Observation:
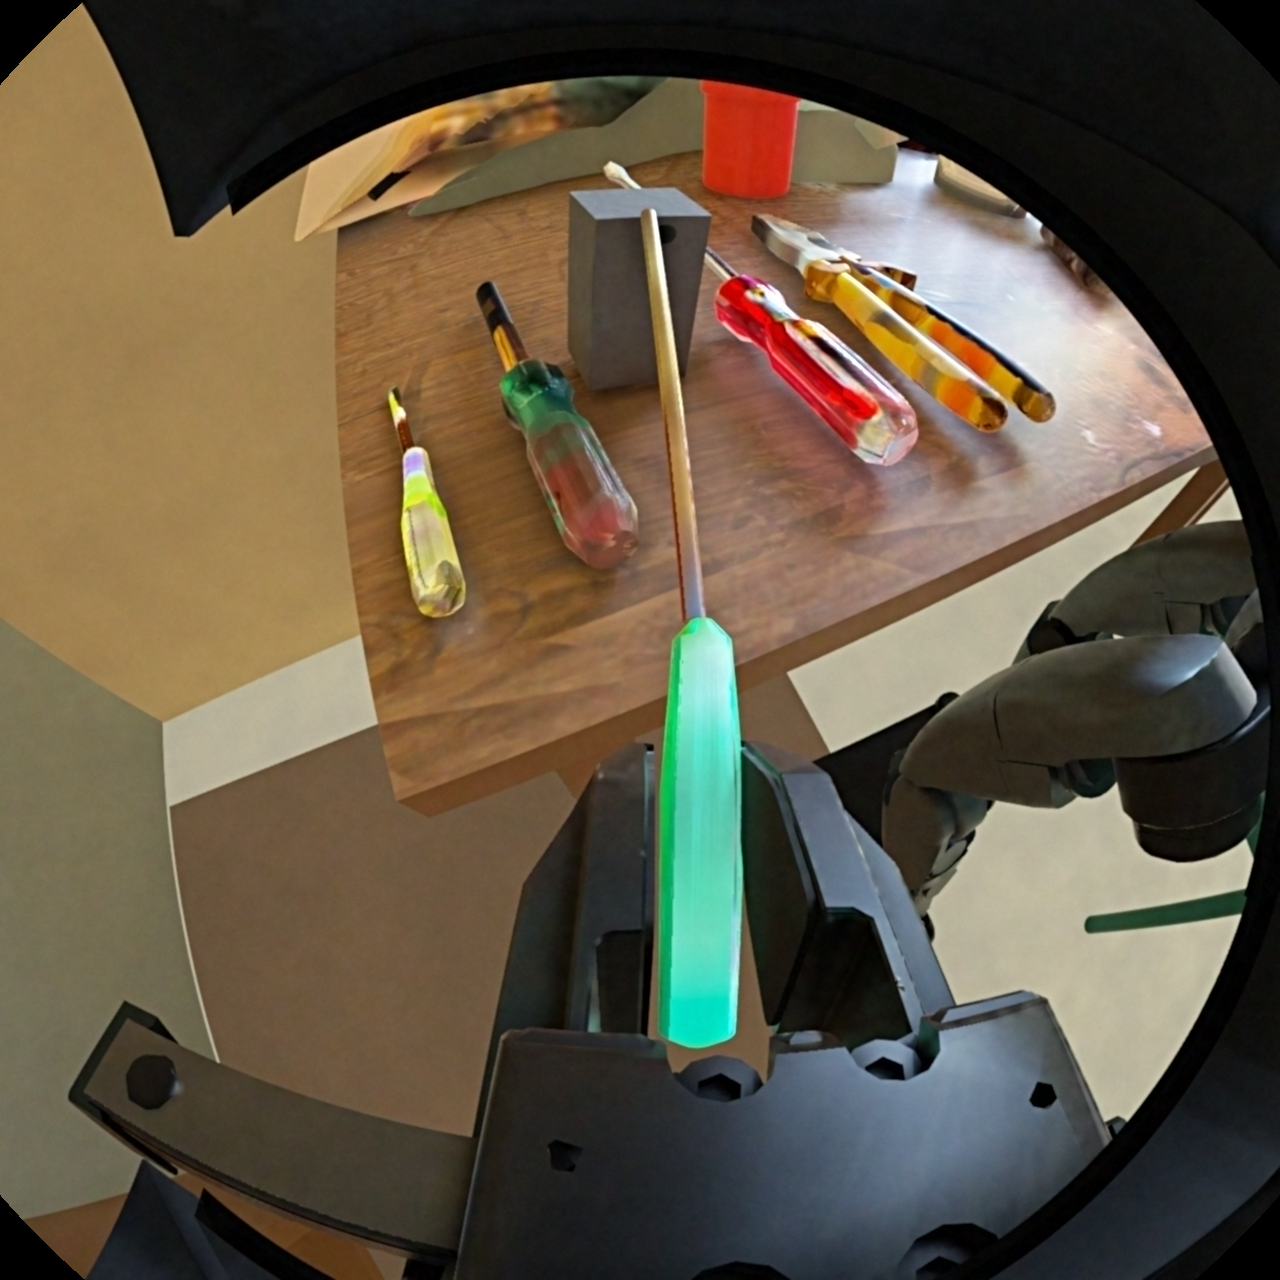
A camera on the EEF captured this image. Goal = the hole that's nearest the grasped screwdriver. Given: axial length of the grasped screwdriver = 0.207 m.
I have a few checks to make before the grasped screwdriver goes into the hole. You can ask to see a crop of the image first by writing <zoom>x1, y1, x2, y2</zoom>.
<zoom>590, 150, 720, 280</zoom>
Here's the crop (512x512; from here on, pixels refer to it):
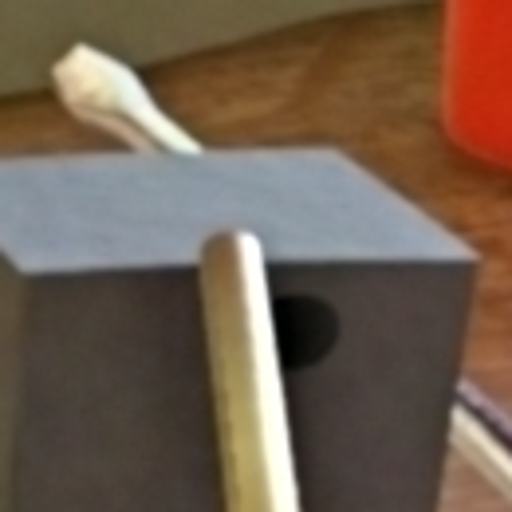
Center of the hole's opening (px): [295, 332]
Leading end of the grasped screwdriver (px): [228, 250]
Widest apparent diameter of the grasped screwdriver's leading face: 60 px
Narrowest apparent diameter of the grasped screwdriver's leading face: 45 px
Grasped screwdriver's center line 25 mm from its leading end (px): [235, 435]
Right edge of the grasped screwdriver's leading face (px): [258, 252]
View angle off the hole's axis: 31°
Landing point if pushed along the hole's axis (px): [214, 238]
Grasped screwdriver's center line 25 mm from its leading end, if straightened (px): [357, 365]

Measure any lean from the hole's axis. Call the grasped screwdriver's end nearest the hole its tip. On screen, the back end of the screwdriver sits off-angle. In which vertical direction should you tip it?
Up

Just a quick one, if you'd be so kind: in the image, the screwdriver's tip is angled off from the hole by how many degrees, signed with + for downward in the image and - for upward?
-12°

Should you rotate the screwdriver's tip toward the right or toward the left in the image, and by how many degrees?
Toward the left, 19°

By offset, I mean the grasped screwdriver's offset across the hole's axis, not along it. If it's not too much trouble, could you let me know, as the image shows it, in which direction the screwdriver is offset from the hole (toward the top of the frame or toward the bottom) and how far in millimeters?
Toward the top of the frame, 9.4 mm

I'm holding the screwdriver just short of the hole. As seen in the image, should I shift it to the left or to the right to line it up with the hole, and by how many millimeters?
To the right, 6.9 mm

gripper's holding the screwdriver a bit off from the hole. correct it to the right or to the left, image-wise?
to the right
